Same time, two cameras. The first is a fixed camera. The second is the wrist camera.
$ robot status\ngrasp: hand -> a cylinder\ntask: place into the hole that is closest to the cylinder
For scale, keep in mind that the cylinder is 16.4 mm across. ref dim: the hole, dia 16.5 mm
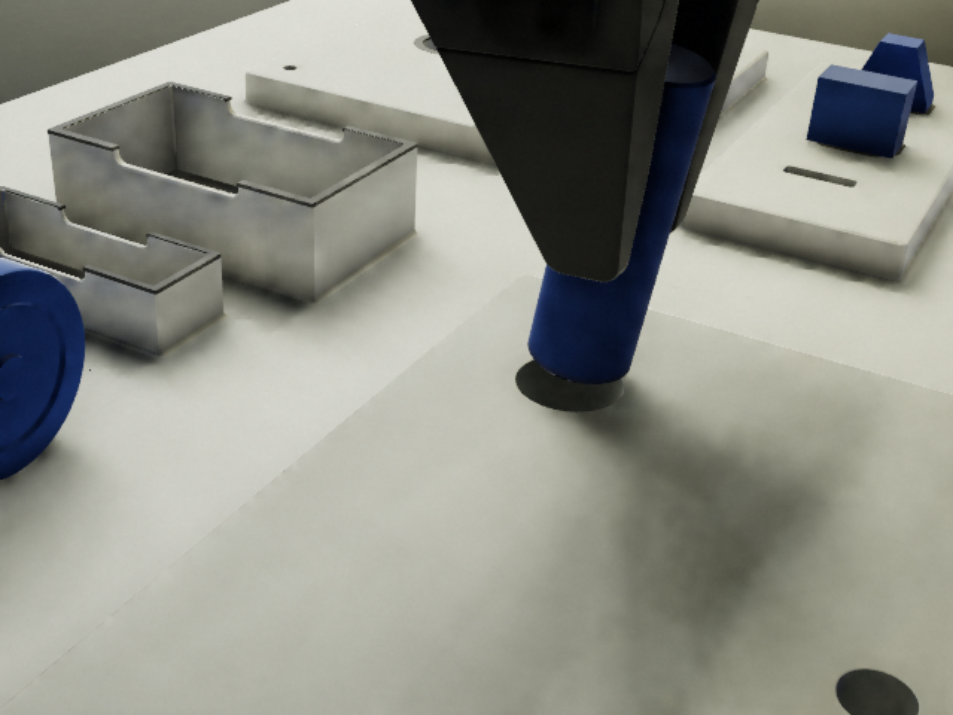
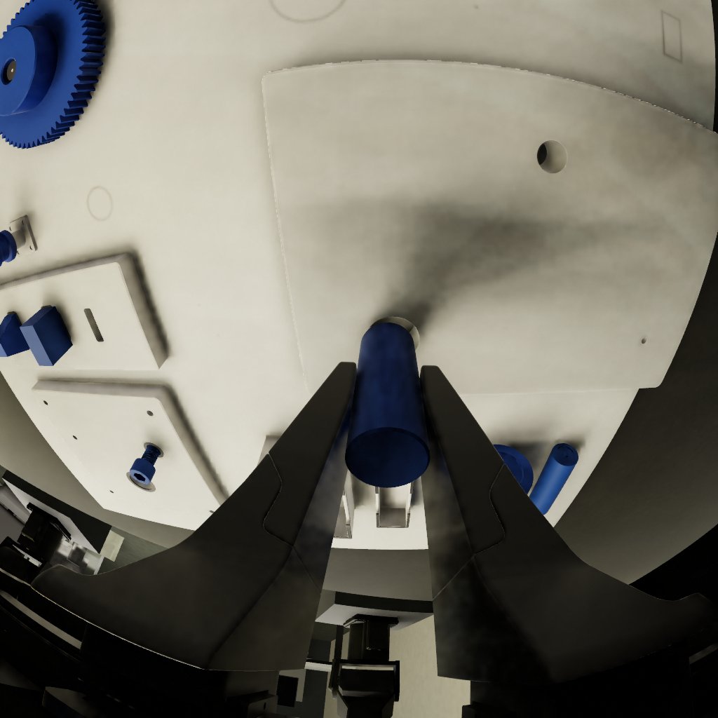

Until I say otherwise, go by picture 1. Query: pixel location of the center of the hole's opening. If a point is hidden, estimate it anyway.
[569, 382]

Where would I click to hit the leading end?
[578, 355]

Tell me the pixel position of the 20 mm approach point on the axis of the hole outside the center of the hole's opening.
[581, 267]

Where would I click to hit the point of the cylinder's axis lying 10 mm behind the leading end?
[593, 301]

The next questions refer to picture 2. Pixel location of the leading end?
[387, 346]

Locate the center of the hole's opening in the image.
[392, 340]

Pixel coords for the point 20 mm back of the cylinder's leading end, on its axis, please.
[387, 381]

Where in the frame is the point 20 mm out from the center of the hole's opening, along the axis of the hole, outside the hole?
[393, 380]

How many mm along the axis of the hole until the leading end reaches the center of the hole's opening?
4.2 mm

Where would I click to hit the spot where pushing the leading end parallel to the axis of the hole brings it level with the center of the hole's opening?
[387, 339]

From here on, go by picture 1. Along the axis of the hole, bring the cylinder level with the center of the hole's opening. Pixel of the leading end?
[576, 378]

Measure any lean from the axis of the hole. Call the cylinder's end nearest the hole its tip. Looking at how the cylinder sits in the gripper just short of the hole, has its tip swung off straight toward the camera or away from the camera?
Its tip has swung 3° away from the camera.

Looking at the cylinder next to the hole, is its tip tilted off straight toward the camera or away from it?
Its tip is tilted off away from the camera.

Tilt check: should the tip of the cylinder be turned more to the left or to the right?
right

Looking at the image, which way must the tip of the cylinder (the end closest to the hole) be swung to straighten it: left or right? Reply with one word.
right

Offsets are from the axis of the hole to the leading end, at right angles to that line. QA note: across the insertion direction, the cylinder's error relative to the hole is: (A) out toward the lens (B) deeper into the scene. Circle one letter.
B

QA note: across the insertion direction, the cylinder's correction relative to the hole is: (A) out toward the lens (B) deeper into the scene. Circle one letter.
A

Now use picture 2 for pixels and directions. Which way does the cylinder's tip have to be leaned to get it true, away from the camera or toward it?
Toward

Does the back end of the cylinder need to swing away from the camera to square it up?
Yes
